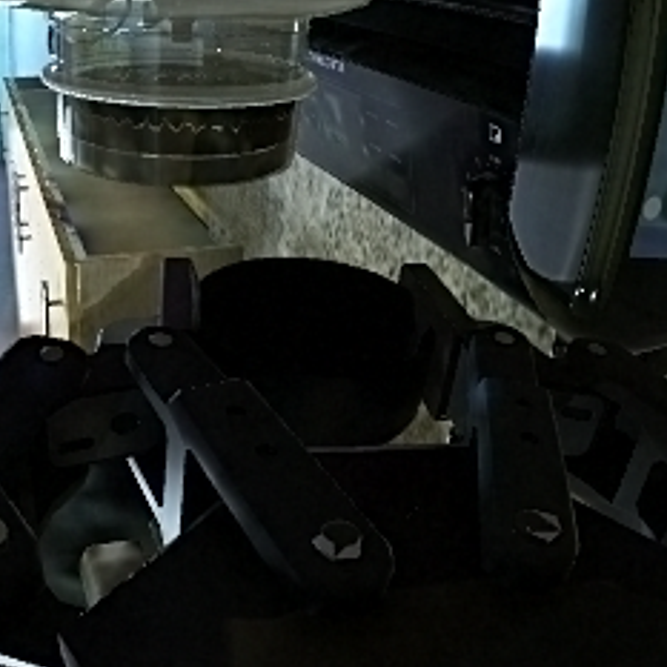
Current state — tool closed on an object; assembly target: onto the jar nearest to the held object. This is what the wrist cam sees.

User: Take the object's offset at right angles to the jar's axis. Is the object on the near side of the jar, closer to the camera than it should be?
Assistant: Yes
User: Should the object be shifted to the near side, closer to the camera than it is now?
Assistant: No
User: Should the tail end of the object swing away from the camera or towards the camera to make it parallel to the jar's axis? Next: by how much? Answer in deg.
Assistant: away, 1°
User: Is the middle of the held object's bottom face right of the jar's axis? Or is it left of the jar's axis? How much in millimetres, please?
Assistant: right, 31 mm
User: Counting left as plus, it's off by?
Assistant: -31 mm
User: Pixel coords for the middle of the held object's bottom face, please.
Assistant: [313, 307]
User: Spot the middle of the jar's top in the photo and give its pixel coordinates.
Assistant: [177, 149]
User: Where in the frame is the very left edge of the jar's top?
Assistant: [63, 143]
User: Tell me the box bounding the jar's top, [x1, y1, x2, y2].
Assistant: [60, 121, 293, 188]
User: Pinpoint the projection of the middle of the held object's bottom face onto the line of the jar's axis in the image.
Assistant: [173, 281]
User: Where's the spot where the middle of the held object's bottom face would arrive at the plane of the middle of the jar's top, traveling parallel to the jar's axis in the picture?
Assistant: [330, 170]
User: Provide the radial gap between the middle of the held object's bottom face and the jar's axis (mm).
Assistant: 32 mm
